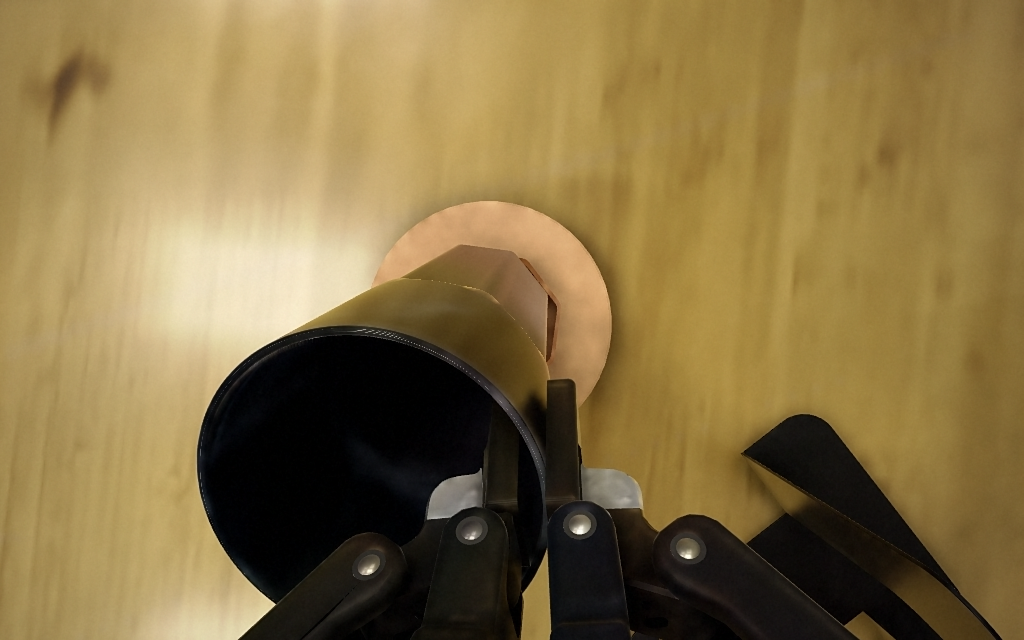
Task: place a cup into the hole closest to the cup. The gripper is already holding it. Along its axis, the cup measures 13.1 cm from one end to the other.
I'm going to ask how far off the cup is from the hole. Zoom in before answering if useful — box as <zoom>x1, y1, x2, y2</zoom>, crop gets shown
<zoom>140, 10, 770, 640</zoom>
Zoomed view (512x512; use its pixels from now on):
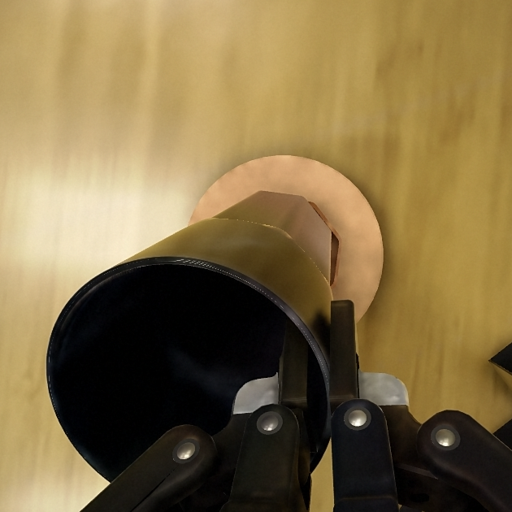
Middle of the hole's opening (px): [283, 255]
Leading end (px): [277, 243]
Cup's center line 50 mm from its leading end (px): [253, 282]
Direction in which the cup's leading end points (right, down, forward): [0.14, -0.32, 0.94]
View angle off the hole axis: 2°
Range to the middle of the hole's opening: 28.0 cm

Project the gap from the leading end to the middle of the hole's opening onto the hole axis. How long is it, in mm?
Can't tell exactly from nearly end-on: about 0 to 15 mm. A side view would help.
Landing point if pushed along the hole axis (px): [277, 243]
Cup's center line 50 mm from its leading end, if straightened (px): [270, 239]

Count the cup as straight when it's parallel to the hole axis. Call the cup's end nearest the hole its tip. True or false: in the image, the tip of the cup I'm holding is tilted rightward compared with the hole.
True

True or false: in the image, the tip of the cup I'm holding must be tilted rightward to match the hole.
False

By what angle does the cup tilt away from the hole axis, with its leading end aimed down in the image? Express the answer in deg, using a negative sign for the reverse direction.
-19

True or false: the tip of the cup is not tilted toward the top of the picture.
False

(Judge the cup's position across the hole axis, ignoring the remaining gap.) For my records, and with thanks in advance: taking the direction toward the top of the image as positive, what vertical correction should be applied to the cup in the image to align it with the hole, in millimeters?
-5.5 mm

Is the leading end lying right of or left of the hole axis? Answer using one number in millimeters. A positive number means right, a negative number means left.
-2.6
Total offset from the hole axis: 6.0 mm
